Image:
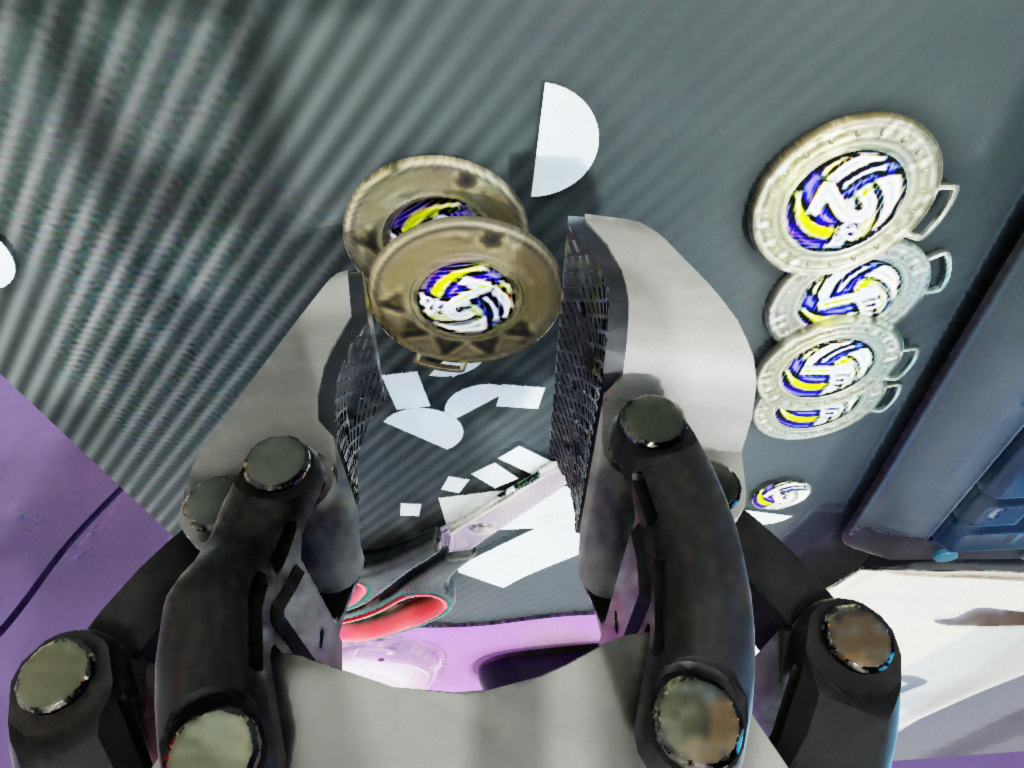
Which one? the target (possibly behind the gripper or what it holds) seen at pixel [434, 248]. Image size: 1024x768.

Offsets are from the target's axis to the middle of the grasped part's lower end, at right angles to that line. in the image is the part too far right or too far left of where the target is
too far right

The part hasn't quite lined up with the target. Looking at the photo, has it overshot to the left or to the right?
It has overshot to the right.

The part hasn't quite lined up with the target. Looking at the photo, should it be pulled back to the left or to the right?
It should be pulled back to the left.

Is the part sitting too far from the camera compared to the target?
Yes

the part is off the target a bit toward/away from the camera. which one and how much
away, 2.8 mm
